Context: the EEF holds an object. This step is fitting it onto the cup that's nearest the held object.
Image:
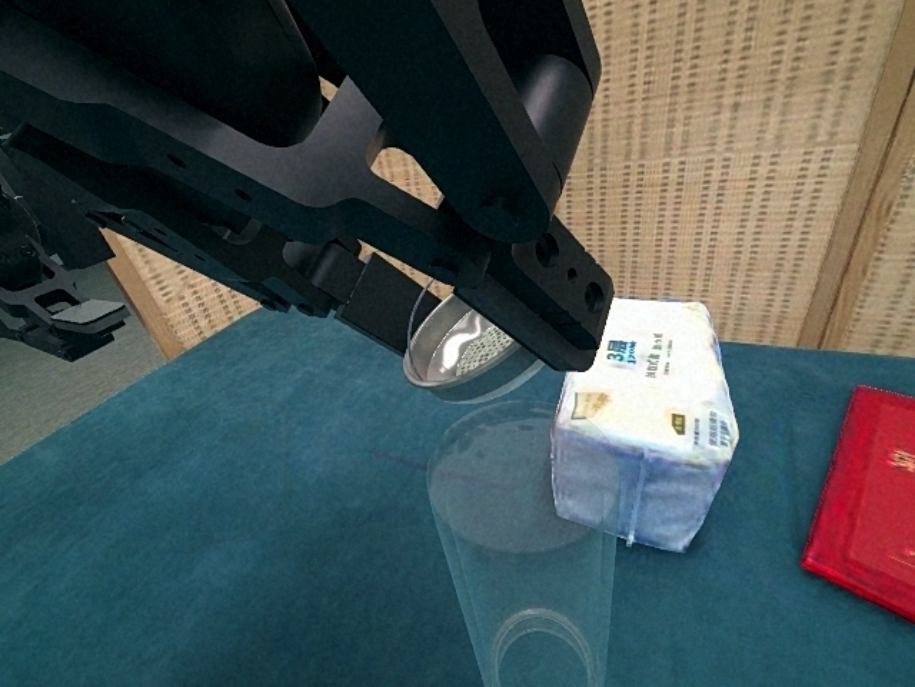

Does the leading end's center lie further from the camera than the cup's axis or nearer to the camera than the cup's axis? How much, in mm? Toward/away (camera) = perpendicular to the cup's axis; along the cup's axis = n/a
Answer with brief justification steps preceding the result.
Leading end at (504, 351), cup at (518, 461)
Gap along the axis ≈ 46.6 mm
Pushed straight on, it lands at (517, 461)
Its miss has a component of 0.2 px further from the camera
Scale that way ≈ 2.24 px/mm
Offset = 0.2 / 2.24 = 0.1 mm
Answer: further, 0.1 mm
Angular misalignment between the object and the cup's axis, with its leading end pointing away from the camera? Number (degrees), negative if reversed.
1
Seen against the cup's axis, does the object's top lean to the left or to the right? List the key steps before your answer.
Leading end at (504, 351)
10 mm back along its center line: (485, 327)
If it were straight, that would be at (501, 322)
The difference has a component of 16.1 px to the left
At about 3.6 px/mm, that's 16.1 / 3.6 = 4.5 mm
Its top leans asin(4.5 / 10) = 27° that way, so its leading end points to the right
Answer: left
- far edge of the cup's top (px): (511, 399)
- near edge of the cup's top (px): (529, 553)
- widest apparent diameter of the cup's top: 194 px
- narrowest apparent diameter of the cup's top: 153 px
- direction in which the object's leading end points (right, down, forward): [0.58, 0.69, 0.44]
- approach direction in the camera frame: [0.15, 0.84, 0.53]
